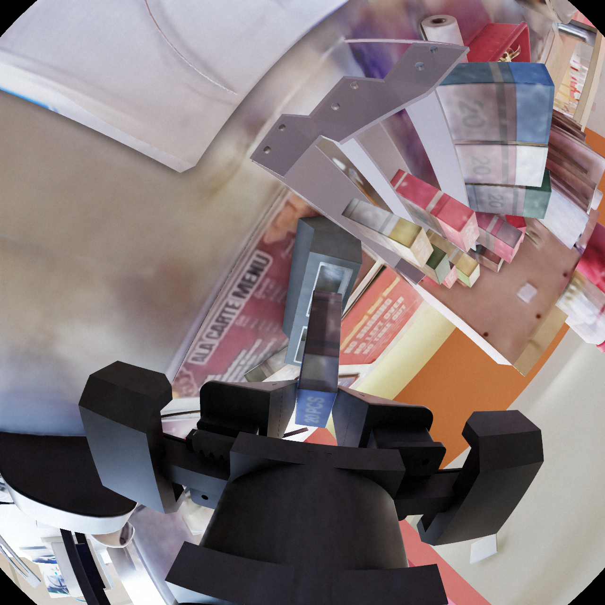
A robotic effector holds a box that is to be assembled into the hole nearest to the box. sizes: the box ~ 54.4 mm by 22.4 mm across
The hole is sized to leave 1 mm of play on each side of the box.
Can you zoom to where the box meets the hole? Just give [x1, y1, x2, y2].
[200, 220, 430, 450]
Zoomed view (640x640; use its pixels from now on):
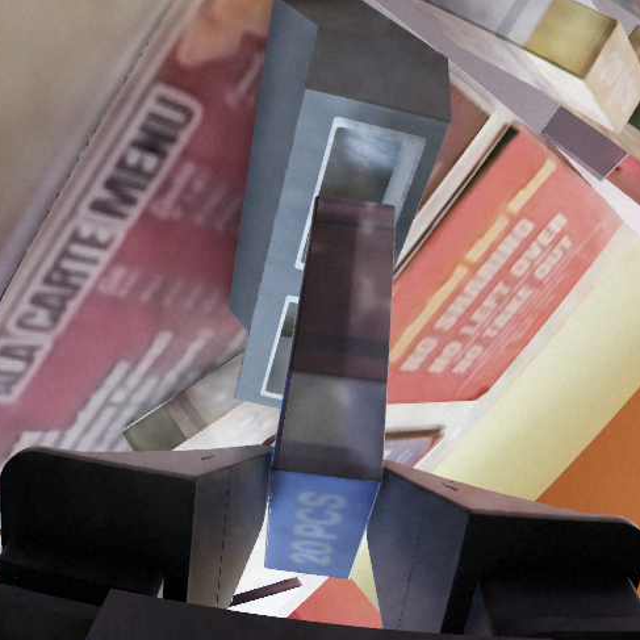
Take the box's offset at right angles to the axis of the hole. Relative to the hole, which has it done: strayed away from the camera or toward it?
away
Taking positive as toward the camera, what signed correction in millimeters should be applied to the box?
+9 mm
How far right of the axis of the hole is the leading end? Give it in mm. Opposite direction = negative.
-1
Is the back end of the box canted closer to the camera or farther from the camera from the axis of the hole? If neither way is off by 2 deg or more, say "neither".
neither
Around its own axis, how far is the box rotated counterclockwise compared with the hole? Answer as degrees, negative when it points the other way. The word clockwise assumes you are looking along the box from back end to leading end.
7
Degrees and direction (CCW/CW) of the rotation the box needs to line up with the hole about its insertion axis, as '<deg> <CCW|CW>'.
7 CW
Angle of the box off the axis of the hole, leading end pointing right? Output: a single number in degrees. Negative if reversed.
-1
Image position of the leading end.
(345, 269)
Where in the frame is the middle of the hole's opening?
(355, 208)
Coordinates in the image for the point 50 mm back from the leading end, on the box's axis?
(330, 408)
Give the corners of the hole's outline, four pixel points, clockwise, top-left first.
(337, 125), (420, 145), (371, 278), (299, 262)
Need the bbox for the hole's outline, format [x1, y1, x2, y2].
[299, 125, 420, 278]
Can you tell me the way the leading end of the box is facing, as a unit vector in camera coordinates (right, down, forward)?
[0.13, -0.67, 0.73]
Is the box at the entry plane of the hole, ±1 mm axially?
No
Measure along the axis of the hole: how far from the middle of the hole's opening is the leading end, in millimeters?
18 mm
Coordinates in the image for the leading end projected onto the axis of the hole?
(351, 248)
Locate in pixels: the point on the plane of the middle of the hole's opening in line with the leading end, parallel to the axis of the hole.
(350, 228)
